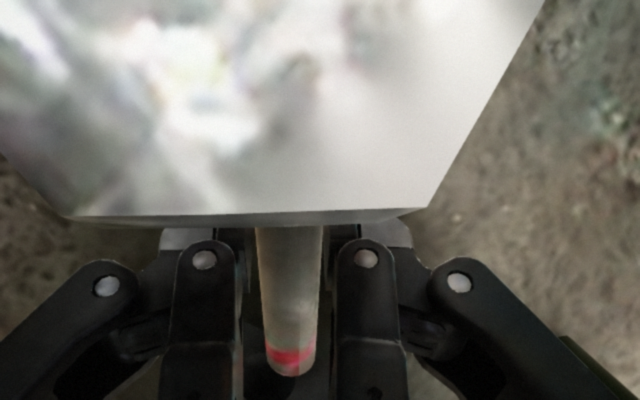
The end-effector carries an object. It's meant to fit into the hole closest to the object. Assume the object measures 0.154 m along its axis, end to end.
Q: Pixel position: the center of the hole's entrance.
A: (265, 378)

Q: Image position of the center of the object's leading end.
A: (290, 354)

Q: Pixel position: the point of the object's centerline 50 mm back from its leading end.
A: (288, 273)

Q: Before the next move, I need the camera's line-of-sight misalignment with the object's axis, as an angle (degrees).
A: 31°

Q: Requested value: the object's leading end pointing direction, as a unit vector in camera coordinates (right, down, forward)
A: [-0.02, 0.74, 0.68]

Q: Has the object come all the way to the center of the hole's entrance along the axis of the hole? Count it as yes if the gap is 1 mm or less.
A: yes

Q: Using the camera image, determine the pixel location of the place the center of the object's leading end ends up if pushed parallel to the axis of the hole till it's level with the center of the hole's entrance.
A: (290, 356)

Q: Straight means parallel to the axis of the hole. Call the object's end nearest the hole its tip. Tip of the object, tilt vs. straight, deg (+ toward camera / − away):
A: -2°

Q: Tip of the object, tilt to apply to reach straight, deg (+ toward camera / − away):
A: 2°

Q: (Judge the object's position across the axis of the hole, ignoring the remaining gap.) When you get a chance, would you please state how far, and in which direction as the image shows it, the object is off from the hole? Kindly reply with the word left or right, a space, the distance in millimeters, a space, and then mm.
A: right 8 mm

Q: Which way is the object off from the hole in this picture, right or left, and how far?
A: Right, 8 mm

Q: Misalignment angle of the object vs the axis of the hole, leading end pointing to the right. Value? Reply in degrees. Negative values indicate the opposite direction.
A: 6

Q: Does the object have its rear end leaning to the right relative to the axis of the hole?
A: no

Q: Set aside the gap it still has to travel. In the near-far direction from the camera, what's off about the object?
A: It's too far from the camera.

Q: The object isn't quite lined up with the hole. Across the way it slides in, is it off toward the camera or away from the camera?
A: away
